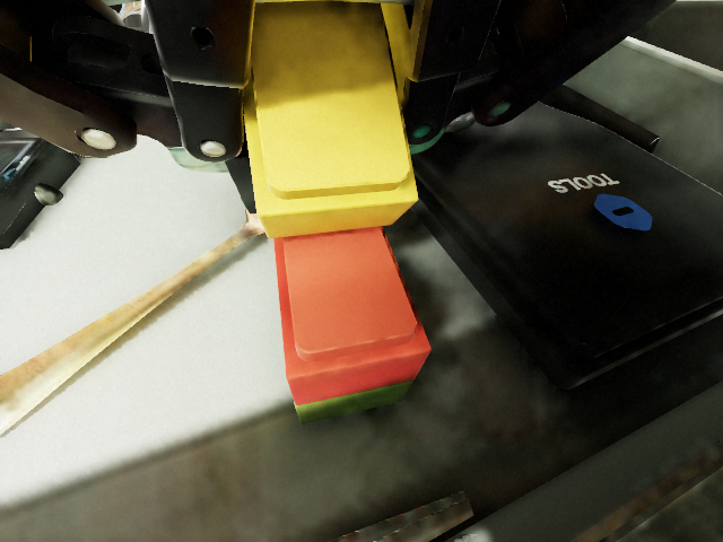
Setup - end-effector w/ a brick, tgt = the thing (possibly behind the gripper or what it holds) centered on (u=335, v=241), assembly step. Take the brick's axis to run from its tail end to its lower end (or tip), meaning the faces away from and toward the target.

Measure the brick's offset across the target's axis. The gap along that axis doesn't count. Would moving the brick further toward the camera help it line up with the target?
Yes

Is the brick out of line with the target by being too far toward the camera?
No

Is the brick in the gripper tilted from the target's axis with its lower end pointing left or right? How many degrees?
Left, 5.2°

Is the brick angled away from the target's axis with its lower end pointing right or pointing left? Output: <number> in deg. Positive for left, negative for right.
5.2

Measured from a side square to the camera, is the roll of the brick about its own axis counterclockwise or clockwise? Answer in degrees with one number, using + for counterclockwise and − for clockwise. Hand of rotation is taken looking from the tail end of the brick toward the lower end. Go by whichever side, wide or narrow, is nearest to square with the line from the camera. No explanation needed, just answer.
12.7

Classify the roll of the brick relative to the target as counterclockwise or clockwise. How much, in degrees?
Counterclockwise, 0.4°

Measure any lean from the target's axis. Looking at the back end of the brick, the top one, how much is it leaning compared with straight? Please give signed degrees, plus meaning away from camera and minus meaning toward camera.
-31.5°

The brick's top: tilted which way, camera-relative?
Toward the camera.
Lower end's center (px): (314, 113)
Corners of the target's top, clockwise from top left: (274, 178), (360, 172), (424, 332), (294, 356)
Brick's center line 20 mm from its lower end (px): (319, 52)
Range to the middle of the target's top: 8.2 cm
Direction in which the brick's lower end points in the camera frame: [-0.20, 0.12, 0.97]
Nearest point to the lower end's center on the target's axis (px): (337, 174)
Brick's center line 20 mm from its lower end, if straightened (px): (310, 18)
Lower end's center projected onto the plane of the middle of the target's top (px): (316, 179)
